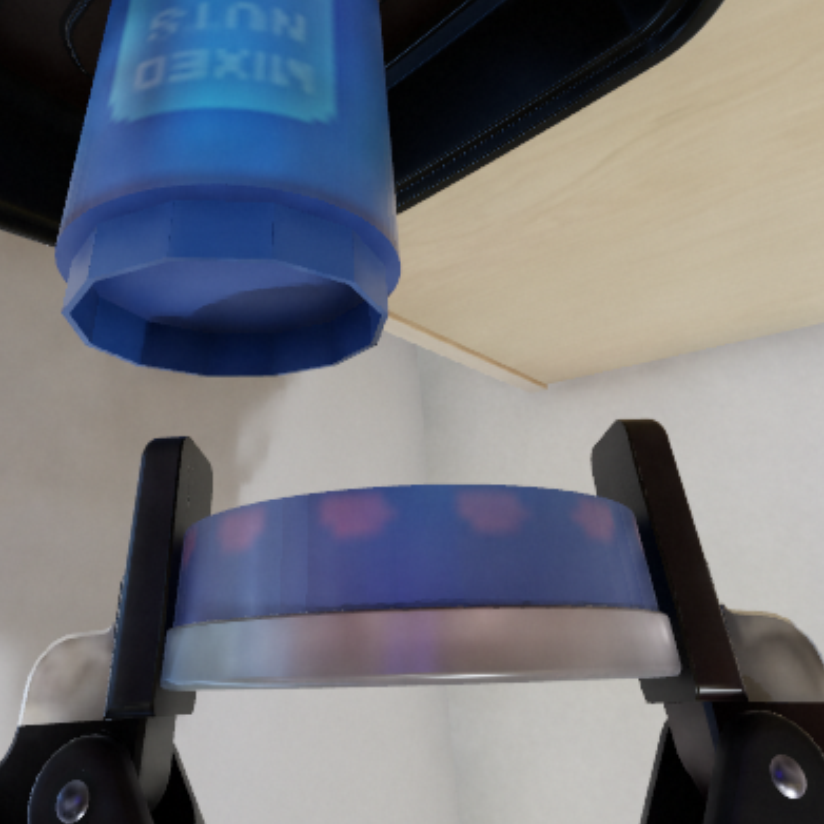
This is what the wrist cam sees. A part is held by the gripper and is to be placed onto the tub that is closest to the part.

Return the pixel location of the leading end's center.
[405, 538]
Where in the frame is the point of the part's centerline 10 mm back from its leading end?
[410, 606]
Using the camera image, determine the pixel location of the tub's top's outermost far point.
[246, 378]
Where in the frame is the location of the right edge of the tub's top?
[386, 329]
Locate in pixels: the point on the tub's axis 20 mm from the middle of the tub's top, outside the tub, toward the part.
[226, 427]
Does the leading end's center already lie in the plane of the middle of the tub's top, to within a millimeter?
no
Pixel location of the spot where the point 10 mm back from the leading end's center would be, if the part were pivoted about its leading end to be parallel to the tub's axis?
[410, 606]
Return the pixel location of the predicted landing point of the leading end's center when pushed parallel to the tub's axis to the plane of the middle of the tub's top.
[389, 311]
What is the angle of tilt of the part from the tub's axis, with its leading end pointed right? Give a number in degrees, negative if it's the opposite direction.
1
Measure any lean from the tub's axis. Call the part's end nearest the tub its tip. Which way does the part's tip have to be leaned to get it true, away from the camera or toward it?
Toward
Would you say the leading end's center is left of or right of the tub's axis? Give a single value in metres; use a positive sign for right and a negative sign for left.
0.0325
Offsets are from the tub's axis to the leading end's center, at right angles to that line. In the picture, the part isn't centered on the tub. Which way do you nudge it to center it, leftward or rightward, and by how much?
Leftward, 32.5 mm
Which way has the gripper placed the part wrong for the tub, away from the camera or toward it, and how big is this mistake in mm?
Toward the camera, 9.7 mm.
